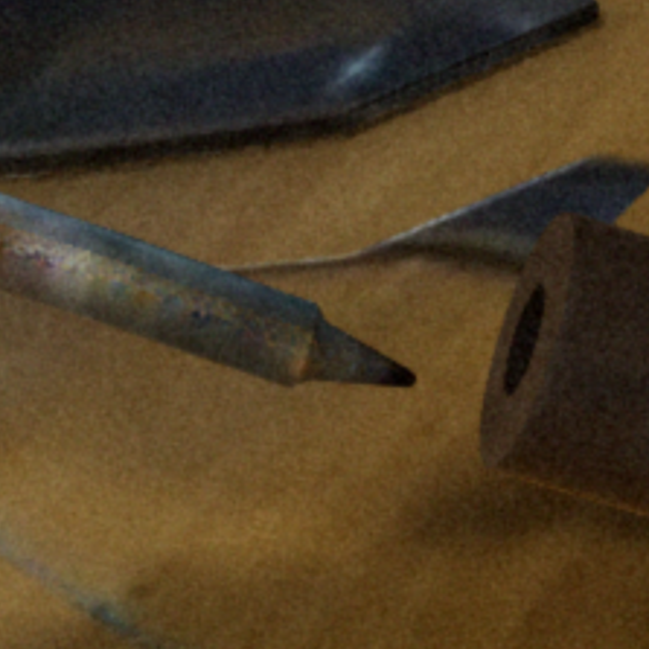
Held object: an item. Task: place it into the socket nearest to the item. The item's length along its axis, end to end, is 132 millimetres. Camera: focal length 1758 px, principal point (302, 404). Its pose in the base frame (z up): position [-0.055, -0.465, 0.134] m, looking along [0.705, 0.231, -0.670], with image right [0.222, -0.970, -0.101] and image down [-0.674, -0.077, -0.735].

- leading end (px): (416, 381)
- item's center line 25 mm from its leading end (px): (98, 287)
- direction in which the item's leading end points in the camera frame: [0.95, 0.28, 0.11]
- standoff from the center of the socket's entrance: 8.6 mm
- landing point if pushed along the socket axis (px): (522, 412)

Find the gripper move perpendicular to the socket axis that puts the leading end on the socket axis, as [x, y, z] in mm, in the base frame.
[8.8, 1.0, -0.3]

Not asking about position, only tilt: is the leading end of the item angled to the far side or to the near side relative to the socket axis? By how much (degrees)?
0 degrees

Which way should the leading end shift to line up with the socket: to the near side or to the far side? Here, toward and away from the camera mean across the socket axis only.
far side

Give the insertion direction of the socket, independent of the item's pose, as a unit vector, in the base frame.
[0.10, -0.92, -0.37]
